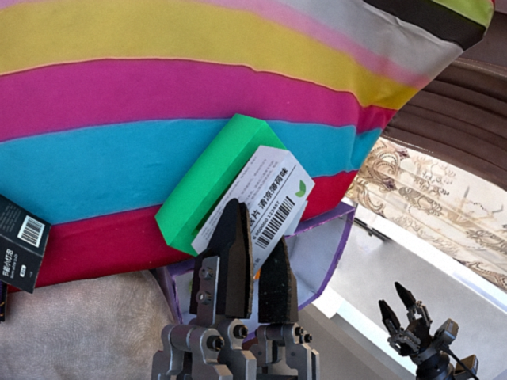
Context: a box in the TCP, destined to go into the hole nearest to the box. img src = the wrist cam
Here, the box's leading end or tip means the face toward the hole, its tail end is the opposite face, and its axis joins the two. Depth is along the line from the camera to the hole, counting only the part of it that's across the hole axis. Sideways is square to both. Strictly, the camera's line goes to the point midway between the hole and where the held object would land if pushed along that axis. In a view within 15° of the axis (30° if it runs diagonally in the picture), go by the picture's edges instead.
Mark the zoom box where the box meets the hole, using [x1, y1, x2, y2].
[150, 100, 350, 300]
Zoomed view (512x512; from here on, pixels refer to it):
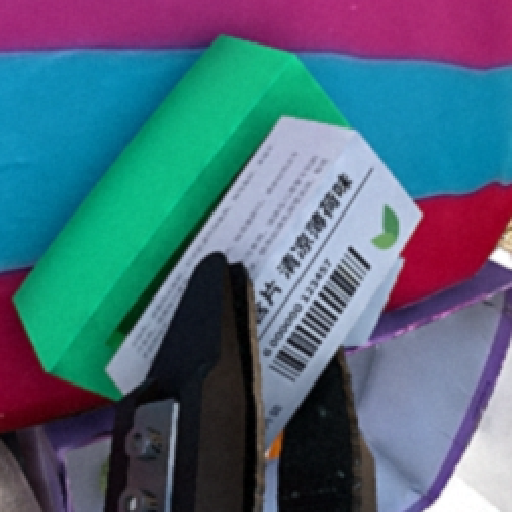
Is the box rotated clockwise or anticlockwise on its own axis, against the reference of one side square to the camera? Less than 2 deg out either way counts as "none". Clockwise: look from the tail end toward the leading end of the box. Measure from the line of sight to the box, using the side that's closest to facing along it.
Clockwise
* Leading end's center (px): (237, 273)
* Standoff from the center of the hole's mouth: 14.6 mm
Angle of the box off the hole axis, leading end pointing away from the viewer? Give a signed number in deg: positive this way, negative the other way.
5.5
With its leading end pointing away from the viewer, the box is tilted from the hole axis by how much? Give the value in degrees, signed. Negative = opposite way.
5.5
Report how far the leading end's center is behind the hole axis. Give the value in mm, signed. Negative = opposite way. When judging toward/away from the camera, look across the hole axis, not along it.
-8.7
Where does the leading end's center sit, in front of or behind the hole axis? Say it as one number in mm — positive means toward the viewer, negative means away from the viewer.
8.7
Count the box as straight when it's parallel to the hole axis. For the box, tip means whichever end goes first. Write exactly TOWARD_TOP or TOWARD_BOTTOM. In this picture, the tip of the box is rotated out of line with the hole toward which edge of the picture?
TOWARD_BOTTOM
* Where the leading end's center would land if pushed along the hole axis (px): (208, 248)
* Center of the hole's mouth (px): (228, 261)
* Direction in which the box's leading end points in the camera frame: [-0.58, -0.27, 0.77]
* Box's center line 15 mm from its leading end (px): (273, 294)
